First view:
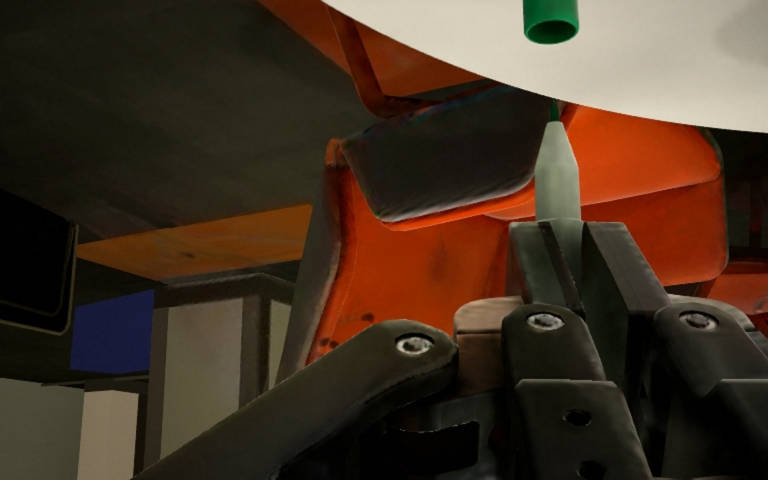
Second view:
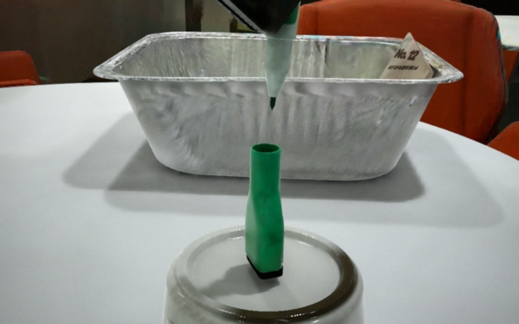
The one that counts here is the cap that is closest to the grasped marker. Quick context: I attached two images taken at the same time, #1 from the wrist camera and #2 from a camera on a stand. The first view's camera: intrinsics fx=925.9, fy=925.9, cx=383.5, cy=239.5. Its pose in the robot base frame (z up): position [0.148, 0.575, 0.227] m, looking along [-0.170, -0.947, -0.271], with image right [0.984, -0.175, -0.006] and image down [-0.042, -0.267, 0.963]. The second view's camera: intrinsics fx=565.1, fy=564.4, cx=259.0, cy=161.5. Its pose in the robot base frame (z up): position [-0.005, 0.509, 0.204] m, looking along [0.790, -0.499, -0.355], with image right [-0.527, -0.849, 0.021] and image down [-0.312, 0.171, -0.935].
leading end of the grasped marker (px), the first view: (553, 98)
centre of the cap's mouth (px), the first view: (551, 32)
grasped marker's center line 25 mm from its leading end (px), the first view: (558, 224)
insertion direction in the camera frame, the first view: [0.01, -0.96, 0.27]
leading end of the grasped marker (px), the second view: (271, 110)
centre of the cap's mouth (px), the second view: (265, 148)
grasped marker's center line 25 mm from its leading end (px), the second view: (280, 36)
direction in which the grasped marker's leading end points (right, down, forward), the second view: [-0.11, 0.94, 0.31]
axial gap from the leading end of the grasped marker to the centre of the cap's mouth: 13.3 mm
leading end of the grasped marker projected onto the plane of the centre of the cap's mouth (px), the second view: (270, 147)
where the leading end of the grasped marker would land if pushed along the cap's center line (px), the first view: (550, 37)
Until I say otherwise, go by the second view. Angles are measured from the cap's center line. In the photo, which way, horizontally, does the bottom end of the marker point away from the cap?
Left
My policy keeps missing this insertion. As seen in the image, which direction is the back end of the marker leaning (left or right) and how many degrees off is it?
Right, 5 degrees
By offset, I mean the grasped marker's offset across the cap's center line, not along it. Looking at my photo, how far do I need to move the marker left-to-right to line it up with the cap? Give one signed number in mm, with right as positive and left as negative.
-1.7 mm
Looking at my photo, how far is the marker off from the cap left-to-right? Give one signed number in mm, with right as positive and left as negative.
+1.7 mm
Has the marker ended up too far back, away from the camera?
Yes
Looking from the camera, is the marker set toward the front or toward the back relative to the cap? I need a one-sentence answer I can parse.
It is set toward the back.
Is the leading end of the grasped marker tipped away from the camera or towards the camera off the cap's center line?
towards
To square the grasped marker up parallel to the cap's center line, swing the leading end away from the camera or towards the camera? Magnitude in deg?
away, 3 degrees
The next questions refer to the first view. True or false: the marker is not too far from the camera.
False
